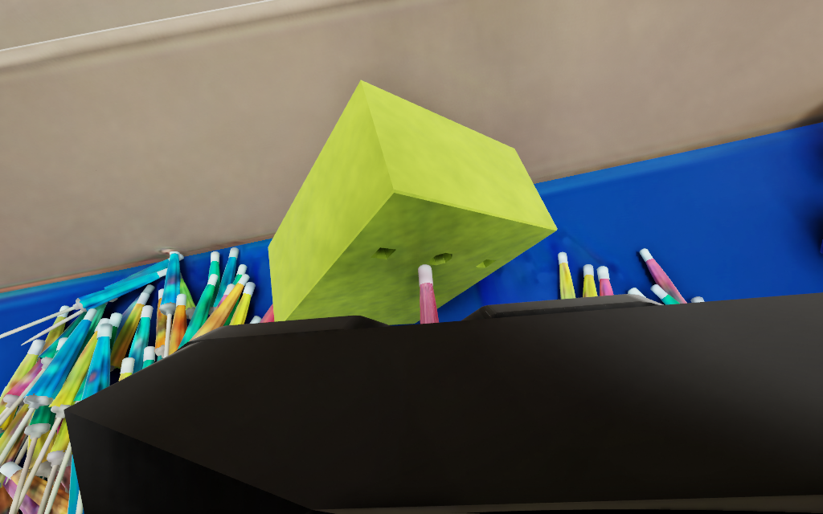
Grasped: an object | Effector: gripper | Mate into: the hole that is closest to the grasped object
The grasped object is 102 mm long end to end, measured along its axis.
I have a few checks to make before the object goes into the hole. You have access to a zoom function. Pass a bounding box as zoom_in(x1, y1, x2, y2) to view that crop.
zoom_in(380, 220, 490, 330)
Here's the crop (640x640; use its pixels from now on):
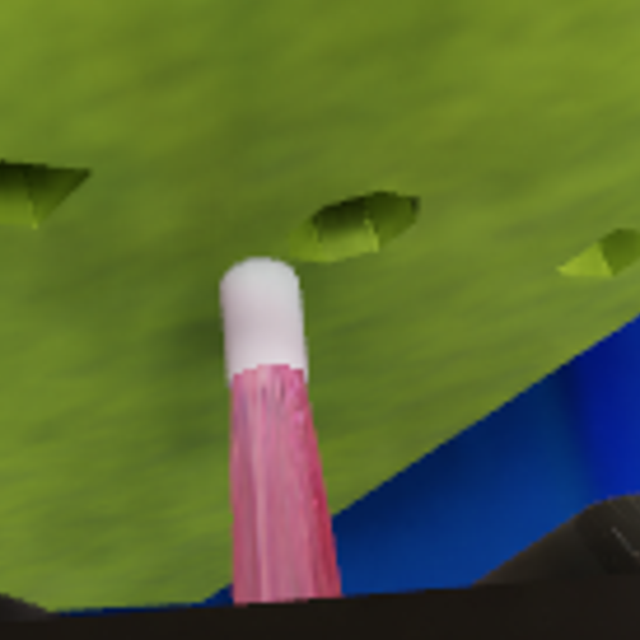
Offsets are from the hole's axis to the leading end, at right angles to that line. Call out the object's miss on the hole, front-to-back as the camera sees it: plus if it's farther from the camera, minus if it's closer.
-4.6 mm
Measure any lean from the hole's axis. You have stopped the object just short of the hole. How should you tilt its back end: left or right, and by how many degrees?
Right, 10°
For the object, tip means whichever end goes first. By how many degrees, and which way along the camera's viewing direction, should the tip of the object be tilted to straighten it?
7° toward the camera
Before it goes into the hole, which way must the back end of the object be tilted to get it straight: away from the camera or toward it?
The back end must be tilted 7° away from the camera.
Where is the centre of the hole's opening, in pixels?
(353, 227)
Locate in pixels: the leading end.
(258, 268)
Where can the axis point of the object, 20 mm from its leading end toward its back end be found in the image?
(283, 558)
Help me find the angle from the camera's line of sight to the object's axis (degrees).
60°
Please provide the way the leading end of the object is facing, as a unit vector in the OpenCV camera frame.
[-0.06, -0.85, 0.52]
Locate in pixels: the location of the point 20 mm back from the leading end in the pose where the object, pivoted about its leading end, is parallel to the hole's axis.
(347, 557)
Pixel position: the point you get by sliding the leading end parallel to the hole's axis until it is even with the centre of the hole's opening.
(246, 232)
